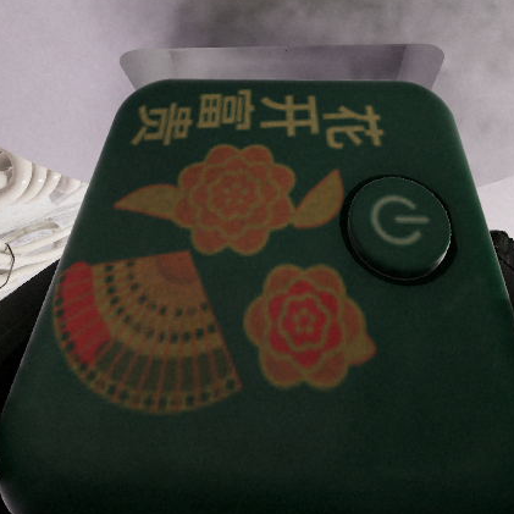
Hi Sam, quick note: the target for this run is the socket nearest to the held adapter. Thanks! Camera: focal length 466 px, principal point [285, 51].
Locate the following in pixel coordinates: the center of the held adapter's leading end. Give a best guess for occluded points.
[287, 160]
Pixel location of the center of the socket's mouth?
[285, 121]
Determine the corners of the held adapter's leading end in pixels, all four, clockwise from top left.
[148, 72], [423, 74], [385, 223], [194, 219]
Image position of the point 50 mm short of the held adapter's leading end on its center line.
[277, 467]
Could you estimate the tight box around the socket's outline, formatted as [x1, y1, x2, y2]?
[110, 42, 451, 169]
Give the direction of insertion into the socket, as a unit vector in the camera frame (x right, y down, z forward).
[0.01, -0.82, 0.57]
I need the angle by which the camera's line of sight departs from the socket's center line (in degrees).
64.2°
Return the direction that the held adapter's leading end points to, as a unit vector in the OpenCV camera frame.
[0.03, -0.68, 0.73]
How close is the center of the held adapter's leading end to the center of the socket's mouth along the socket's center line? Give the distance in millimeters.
9 mm
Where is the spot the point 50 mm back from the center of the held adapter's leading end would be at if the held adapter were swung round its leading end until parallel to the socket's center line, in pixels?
[286, 466]
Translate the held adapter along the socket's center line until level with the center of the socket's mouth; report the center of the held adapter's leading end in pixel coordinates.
[287, 124]
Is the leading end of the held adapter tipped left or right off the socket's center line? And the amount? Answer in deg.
right, 1.4°
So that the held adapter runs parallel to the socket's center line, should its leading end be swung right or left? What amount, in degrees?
left, 1.4°
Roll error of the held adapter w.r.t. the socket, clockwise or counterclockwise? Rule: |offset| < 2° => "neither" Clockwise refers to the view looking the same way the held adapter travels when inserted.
neither
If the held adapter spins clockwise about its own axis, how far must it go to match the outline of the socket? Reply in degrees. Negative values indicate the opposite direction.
-1.1
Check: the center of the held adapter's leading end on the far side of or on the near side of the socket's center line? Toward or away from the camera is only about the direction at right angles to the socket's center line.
far side
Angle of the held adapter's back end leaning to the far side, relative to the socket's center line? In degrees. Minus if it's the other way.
-12.7
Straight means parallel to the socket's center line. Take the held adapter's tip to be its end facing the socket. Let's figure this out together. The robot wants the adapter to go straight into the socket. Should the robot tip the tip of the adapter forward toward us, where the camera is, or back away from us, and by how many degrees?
Forward toward us, 12.7 degrees.
